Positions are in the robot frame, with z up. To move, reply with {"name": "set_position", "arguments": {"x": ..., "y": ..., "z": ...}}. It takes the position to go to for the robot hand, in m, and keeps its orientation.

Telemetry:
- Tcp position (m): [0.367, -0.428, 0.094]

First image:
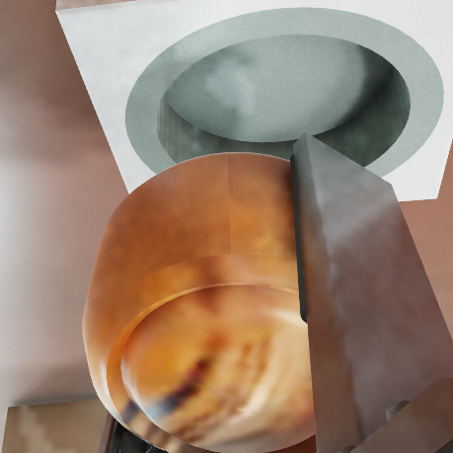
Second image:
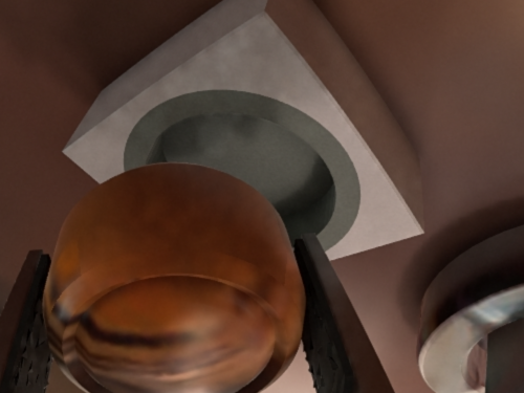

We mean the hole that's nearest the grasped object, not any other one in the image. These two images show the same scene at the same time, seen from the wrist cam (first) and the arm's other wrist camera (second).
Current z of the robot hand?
0.094 m
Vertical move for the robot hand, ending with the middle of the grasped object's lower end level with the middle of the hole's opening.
{"name": "set_position", "arguments": {"x": 0.367, "y": -0.428, "z": 0.056}}
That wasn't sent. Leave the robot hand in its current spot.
{"name": "set_position", "arguments": {"x": 0.367, "y": -0.428, "z": 0.094}}
